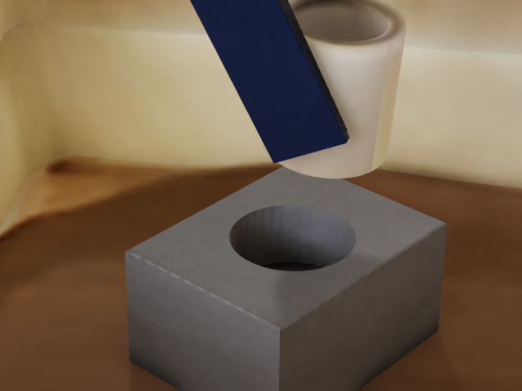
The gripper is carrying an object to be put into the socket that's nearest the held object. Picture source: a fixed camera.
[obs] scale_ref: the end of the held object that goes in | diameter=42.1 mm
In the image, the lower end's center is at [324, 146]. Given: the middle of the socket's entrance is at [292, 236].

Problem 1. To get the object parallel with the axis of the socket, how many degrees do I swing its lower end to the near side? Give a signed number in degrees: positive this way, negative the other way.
+2.2

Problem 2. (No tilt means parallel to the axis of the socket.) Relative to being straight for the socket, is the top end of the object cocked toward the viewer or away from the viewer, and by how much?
Toward the viewer, 2.2°

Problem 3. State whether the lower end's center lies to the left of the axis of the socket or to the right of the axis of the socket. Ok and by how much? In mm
Right, 10.1 mm

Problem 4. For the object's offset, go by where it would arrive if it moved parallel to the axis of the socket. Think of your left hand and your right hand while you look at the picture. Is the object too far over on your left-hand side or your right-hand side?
It's too far over on the right-hand side.

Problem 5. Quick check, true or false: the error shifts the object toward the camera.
False

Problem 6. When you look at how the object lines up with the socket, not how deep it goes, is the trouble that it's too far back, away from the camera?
Yes

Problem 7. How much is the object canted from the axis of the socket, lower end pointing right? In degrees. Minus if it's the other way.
-4.4

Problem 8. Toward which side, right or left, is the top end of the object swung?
right
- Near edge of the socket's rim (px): [291, 271]
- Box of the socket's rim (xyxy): [229, 205, 355, 270]
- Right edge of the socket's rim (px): [356, 238]
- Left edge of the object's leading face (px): [262, 140]
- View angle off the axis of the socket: 58.5°
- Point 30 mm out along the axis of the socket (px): [294, 159]
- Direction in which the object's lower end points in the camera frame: [-0.08, 0.84, 0.53]
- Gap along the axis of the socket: 31.7 mm
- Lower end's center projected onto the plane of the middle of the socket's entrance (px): [322, 227]
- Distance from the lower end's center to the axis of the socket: 12.0 mm
